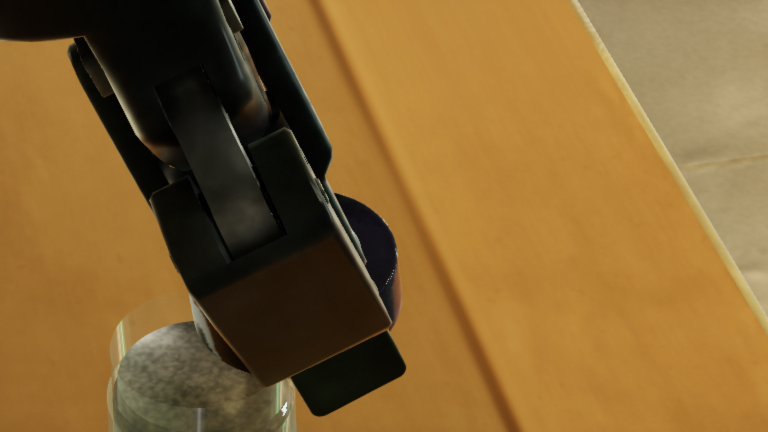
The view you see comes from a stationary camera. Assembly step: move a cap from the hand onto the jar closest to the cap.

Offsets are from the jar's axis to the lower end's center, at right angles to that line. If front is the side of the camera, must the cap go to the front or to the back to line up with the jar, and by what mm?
To the back, 8 mm.
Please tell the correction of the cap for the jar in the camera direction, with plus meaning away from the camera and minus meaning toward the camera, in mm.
+8 mm
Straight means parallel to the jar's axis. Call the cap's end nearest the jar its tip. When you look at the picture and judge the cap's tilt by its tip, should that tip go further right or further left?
The tip should go further left.
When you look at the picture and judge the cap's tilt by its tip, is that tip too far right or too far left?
The tip is too far right.
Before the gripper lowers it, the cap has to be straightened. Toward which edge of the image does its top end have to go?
Right
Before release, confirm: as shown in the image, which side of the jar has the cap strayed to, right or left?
Right
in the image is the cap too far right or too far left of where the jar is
too far right
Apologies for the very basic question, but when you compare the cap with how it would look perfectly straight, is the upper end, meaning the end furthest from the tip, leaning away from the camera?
No
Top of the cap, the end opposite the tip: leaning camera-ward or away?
Camera-ward
